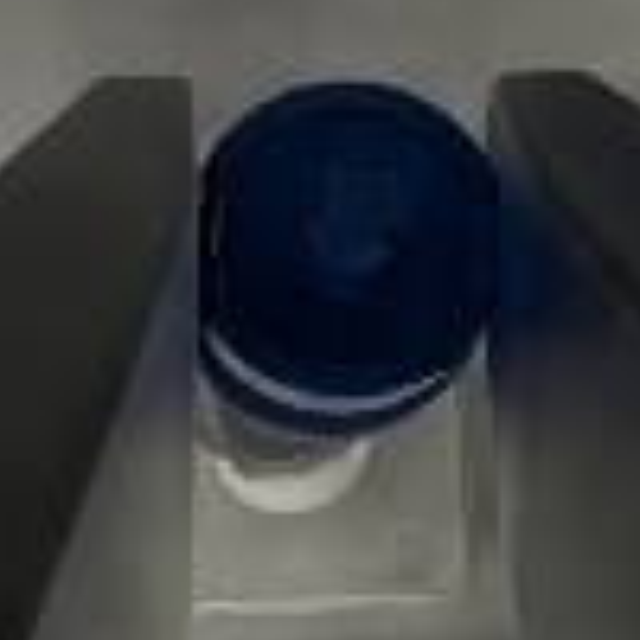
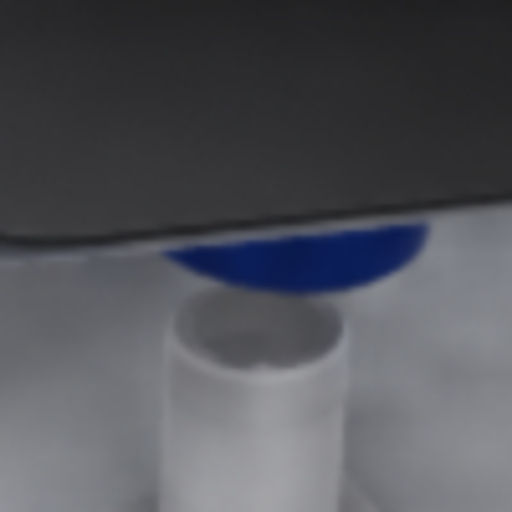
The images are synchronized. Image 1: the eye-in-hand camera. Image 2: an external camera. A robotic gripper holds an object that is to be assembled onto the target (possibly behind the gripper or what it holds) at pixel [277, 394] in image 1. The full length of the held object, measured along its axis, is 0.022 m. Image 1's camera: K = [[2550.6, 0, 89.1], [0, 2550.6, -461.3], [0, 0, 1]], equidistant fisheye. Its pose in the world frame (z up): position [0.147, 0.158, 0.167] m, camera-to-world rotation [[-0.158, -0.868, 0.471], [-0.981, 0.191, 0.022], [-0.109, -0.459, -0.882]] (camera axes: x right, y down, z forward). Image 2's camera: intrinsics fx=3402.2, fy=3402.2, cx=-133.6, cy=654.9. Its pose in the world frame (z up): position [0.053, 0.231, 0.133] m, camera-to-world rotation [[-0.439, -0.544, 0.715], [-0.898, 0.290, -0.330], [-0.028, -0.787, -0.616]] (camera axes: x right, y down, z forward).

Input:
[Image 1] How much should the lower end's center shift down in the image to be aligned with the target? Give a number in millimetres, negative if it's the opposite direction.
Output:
4.3

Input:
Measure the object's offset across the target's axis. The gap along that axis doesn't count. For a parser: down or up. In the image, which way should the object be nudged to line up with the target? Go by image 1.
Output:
down

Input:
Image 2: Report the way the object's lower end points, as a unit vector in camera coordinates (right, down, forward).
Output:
[-0.06, 0.78, 0.62]

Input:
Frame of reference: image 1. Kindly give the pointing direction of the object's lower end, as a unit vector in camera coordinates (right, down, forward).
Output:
[0.03, 0.43, 0.90]

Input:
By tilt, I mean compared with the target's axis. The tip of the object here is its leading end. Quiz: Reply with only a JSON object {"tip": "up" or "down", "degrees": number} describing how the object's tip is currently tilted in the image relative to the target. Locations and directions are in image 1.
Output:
{"tip": "up", "degrees": 2}

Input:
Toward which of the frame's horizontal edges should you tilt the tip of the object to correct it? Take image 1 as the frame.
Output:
Toward the bottom edge

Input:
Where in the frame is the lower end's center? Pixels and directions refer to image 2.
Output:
[274, 215]

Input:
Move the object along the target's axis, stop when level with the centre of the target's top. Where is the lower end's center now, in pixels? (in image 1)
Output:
[327, 301]

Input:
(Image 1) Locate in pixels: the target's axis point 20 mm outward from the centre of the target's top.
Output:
[257, 321]

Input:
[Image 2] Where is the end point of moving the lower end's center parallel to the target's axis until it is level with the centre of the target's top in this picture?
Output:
[271, 268]

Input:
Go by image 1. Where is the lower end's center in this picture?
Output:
[326, 290]

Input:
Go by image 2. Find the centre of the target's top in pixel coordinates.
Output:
[258, 324]

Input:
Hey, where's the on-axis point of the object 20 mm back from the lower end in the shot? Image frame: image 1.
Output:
[358, 212]
